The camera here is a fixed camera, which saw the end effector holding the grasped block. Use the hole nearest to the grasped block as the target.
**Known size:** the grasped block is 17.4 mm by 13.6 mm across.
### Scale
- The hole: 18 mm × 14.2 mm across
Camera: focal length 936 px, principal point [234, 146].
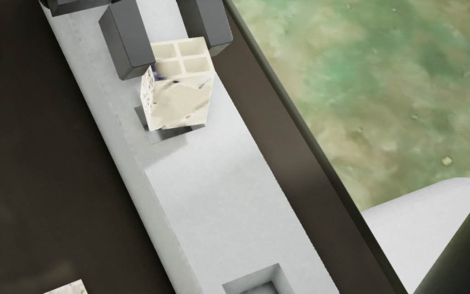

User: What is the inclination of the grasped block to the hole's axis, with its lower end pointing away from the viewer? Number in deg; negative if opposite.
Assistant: -1
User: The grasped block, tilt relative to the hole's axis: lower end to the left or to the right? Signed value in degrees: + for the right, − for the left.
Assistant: 0
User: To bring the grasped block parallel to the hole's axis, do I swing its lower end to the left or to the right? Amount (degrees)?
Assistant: 0°
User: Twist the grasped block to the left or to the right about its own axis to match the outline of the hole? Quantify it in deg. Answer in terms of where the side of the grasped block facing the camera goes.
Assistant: Right, 10°
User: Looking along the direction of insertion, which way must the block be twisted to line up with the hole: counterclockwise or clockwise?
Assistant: counterclockwise
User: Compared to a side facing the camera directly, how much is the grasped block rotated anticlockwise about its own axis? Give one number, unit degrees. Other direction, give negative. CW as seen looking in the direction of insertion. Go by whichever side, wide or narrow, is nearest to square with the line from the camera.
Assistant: 20
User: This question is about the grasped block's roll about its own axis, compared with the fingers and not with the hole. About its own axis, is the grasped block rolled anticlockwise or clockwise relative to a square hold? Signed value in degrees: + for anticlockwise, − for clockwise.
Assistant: -9
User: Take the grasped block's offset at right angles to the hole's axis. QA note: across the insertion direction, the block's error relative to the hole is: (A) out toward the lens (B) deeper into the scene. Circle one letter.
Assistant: A
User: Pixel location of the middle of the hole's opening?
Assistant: [169, 117]
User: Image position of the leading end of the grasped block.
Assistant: [172, 109]
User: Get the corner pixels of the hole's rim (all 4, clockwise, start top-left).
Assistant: [133, 107], [186, 91], [205, 126], [151, 143]
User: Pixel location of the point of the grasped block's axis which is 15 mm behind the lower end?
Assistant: [177, 78]
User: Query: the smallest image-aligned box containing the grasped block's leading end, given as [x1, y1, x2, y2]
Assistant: [139, 87, 206, 131]
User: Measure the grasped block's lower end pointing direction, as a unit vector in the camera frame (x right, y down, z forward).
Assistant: [-0.14, 0.56, 0.82]
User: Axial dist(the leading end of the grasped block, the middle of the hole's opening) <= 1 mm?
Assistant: No
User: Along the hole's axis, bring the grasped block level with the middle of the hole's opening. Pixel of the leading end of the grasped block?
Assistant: [171, 121]
